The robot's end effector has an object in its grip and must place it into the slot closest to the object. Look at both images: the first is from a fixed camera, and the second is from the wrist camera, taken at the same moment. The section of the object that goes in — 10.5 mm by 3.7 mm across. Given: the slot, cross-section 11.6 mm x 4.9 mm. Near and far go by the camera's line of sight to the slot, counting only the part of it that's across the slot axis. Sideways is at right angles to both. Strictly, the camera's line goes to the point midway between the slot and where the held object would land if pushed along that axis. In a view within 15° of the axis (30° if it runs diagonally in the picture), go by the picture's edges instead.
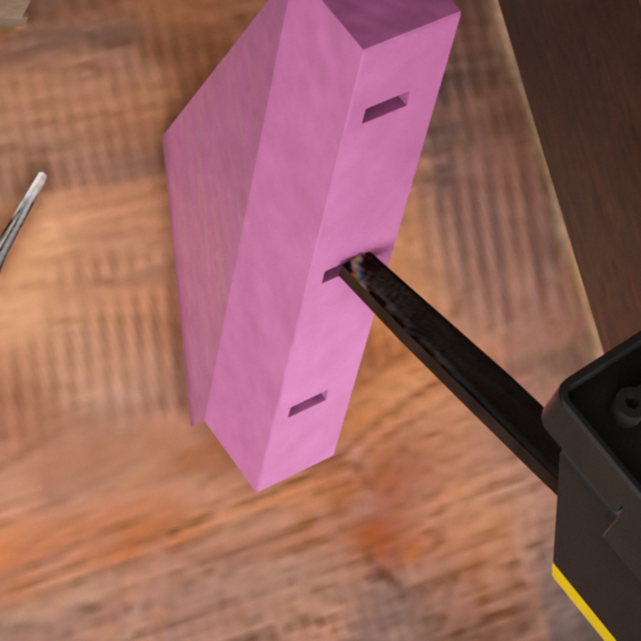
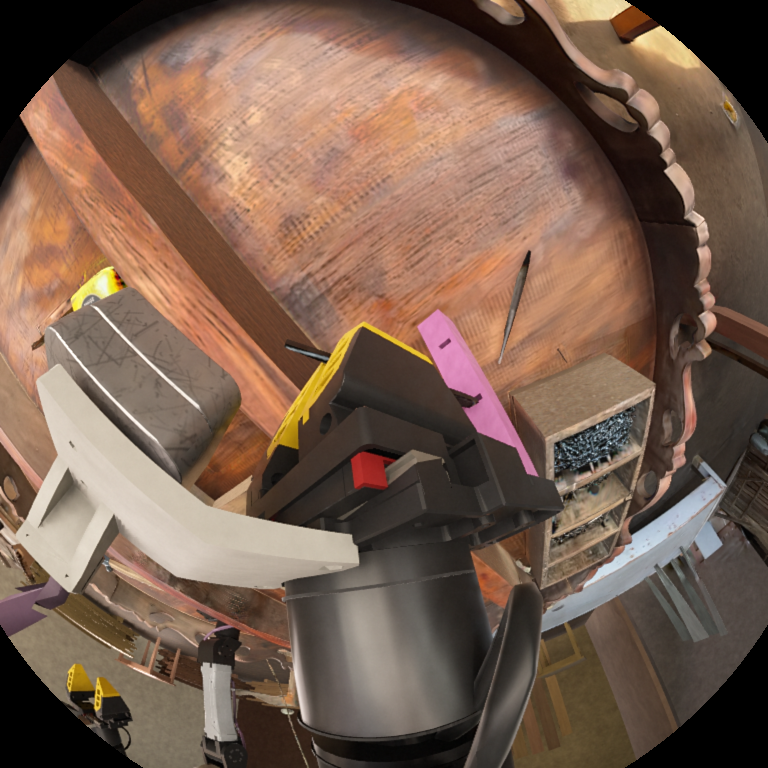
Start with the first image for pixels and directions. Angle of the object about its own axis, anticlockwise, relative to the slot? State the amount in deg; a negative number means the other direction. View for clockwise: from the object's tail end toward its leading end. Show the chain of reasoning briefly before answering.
Across its leading end, its midline runs from x=339, y=270 to x=367, y=255
Matched to the slot, that would run from x=339, y=272 to x=368, y=254
So it's rolled about 8° clockwise
Final answer: -8
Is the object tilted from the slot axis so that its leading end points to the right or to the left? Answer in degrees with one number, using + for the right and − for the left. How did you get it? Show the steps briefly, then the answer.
Leading end at x=354, y=262
50 mm back along its center line: x=505, y=409
If it were straight, that would be at x=481, y=425
The difference has a component of 29.1 px to the right
At about 4.58 px/mm, that's 29.1 / 4.58 = 6.4 mm
Its tail end leans asin(6.4 / 50) = 7° that way, so its leading end points to the left
Final answer: -7
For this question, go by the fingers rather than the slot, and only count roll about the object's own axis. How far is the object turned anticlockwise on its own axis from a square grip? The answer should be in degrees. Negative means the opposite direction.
-8
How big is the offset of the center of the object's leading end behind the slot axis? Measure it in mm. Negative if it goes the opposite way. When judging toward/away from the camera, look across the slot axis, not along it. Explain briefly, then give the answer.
The first image: leading end at x=354, y=262, slot at x=343, y=268
The second image: leading end at x=473, y=403, slot at x=474, y=400
Let g be the gap along the axis, d the offset away from the first image's camera, and s the offset to the right in the first image
s ≈ 2.5 mm
In the first image it looks 0.4 mm out along the axis: 0.9 g + 0.43 d = 0.4
In the second image it looks -0.2 mm out along the axis: 0.5 g + 0.87 d - 0.02 s = -0.2
Solving: g = 0.7 mm, d = -0.6 mm
Final answer: -0.6
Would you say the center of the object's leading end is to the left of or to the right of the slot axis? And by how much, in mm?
2.5 mm right
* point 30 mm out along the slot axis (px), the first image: x=418, y=364
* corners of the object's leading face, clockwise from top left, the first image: x=341, y=264, x=369, y=250, x=365, y=261, x=337, y=275
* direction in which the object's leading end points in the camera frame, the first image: [-0.66, -0.65, 0.38]
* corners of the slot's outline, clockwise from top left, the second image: x=467, y=401, x=480, y=392, x=483, y=398, x=469, y=407
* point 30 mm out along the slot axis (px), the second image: x=454, y=387
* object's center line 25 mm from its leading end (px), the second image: x=452, y=397
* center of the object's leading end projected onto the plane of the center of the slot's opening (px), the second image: x=473, y=403
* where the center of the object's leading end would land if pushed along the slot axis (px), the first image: x=352, y=260
